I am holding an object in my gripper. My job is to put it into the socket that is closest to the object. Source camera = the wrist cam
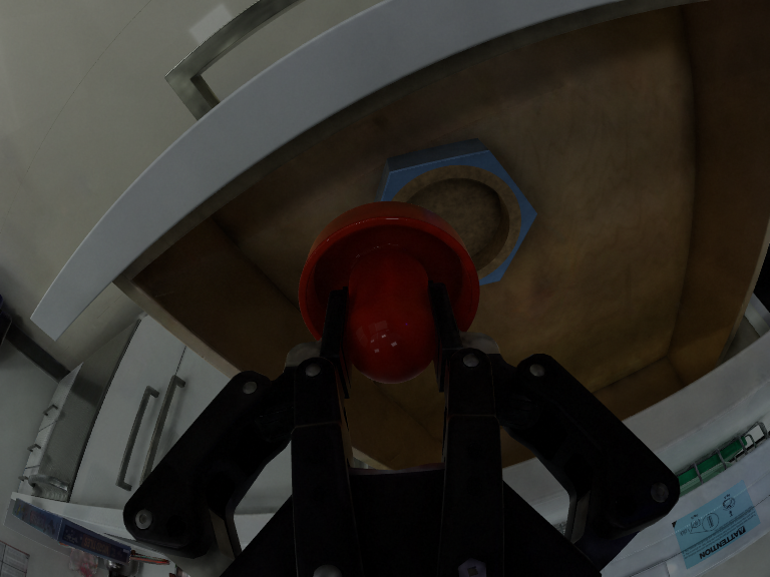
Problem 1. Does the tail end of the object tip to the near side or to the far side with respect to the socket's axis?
near side

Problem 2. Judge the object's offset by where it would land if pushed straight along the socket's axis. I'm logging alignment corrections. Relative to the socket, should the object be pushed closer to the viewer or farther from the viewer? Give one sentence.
It should be pushed farther from the viewer.

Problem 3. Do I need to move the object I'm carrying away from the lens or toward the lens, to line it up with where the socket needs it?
I need to move it away from the lens.

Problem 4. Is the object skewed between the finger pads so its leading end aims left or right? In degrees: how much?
0 degrees
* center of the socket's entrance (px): [453, 233]
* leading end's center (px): [388, 279]
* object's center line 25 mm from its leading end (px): [390, 312]
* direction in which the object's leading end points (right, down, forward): [-0.02, -0.52, 0.85]
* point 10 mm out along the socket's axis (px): [456, 241]
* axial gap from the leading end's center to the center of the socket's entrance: 62.4 mm
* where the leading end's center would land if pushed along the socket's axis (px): [381, 212]
